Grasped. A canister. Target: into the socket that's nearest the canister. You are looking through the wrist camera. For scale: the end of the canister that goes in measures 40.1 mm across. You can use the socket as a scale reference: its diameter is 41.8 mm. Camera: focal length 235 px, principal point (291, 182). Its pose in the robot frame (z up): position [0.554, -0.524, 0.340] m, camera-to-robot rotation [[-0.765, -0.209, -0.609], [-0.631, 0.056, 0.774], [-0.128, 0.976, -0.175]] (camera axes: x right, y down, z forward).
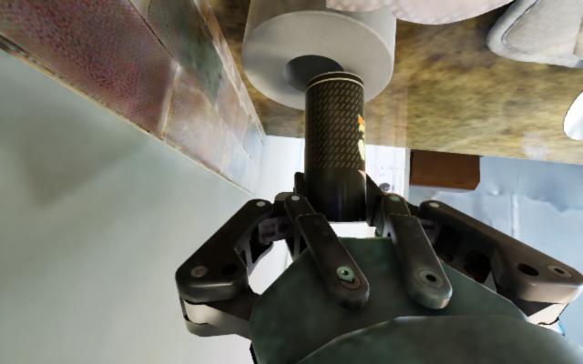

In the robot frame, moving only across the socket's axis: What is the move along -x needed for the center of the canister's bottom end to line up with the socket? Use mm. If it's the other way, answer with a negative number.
-14
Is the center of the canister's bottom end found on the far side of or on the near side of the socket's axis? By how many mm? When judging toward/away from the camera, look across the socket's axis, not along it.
6 mm to the far side
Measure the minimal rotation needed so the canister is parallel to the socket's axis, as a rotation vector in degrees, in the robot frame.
[-1, 8, 0]
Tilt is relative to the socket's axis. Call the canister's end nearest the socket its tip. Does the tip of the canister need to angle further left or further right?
Further right
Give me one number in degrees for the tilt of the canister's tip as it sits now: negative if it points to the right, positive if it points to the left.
+7°
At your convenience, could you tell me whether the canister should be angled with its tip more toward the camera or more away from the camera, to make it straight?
Away
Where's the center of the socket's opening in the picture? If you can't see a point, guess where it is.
(314, 76)
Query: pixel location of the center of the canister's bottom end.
(333, 87)
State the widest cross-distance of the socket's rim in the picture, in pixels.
62
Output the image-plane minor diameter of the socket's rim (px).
39
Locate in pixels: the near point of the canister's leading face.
(337, 70)
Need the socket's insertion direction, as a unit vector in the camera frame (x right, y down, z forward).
[0.13, -0.98, 0.17]
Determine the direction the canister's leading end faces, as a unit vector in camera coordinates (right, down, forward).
[0.01, -0.99, 0.11]
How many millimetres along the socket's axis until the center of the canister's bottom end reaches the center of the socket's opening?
3 mm
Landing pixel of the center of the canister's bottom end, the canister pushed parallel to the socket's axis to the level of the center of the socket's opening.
(334, 83)
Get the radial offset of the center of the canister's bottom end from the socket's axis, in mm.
15
